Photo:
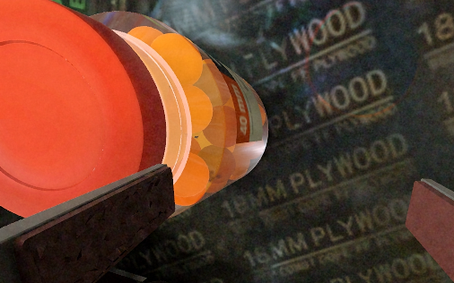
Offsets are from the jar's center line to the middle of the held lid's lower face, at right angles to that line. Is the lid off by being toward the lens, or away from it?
Away from the lens, 2 mm.

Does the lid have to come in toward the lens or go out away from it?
in

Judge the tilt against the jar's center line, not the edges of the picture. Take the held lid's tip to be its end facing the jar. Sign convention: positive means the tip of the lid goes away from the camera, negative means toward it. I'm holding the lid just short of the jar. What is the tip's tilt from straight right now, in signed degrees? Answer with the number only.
4

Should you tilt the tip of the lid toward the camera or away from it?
toward

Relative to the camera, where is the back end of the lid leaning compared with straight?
Toward the camera

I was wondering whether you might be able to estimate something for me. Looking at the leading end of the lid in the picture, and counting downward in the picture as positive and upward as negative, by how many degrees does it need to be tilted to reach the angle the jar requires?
+2°

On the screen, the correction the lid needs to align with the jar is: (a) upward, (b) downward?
(b) downward

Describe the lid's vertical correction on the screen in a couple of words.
Move it down
